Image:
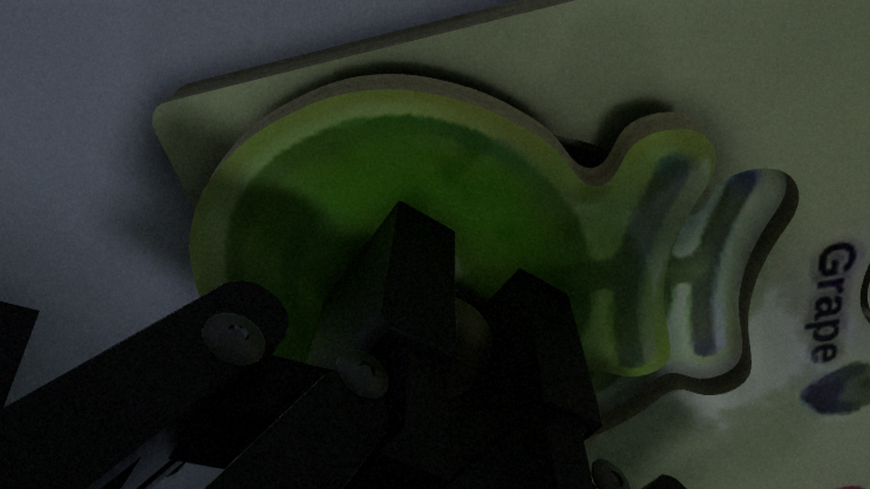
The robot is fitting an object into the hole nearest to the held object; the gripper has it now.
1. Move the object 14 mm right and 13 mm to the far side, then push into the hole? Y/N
No. Tilt the object's rear end 6 degrees to the near side, pivoting on its leading end. Then make that move, and slide it straight in.
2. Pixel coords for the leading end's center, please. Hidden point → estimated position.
(455, 268)
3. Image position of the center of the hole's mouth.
(563, 309)
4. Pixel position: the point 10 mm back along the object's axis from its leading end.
(455, 324)
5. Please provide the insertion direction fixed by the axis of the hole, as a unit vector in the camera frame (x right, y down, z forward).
[0.04, -0.54, 0.84]
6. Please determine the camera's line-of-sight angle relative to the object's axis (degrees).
39
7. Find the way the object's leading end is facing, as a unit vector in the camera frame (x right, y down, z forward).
[0.02, -0.61, 0.79]
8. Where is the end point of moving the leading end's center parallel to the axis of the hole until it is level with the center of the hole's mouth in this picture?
(456, 243)
